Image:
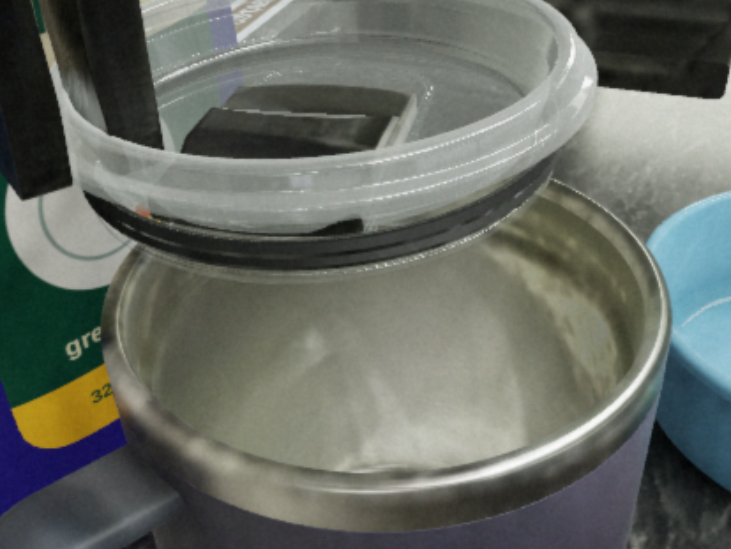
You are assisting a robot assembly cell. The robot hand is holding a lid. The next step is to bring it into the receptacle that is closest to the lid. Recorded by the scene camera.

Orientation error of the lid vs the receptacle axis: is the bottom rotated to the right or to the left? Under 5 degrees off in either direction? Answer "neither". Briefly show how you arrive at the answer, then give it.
Bottom at x=321, y=153
10 mm back along its center line: x=315, y=98
If it were straight, that would be at x=316, y=98
The difference has a component of 0.9 px to the left
At about 6.09 px/mm, that's 0.9 / 6.09 = 0.1 mm
Its top leans asin(0.1 / 10) = 1° that way, so its bottom points to the right
Answer: neither

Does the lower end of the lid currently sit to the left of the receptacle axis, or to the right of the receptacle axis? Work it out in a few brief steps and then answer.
Bottom at x=321, y=153, receptacle at x=380, y=276
Gap along the axis ≈ 12.3 mm
Pushed straight in, it lands at x=325, y=214
Its miss has a component of 51.5 px to the left
Scale that way ≈ 5.89 px/mm
Offset = 51.5 / 5.89 = 8.7 mm
Answer: left

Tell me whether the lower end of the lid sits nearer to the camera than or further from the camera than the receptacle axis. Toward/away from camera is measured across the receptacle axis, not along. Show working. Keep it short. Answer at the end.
Bottom at x=321, y=153, receptacle at x=380, y=276
Gap along the axis ≈ 12.3 mm
Pushed straight in, it lands at x=325, y=214
Its miss has a component of 64.6 px further from the camera
Scale that way ≈ 3.24 px/mm
Offset = 64.6 / 3.24 = 19.9 mm
Answer: further

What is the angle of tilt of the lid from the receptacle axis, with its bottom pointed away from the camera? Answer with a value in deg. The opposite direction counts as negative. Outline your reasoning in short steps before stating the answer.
Bottom at x=321, y=153
10 mm back along its center line: x=315, y=98
If it were straight, that would be at x=316, y=98
The difference has a component of 0.3 px further from the camera
At about 2.56 px/mm, that's 0.3 / 2.56 = 0.1 mm
Its top leans asin(0.1 / 10) = 1° that way, so its bottom points nearer to the camera
Answer: -1

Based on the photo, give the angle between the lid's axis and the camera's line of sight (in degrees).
63 degrees

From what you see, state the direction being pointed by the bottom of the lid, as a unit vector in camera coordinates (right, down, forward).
[0.07, 0.81, 0.59]

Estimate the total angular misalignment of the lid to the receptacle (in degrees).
1 degree
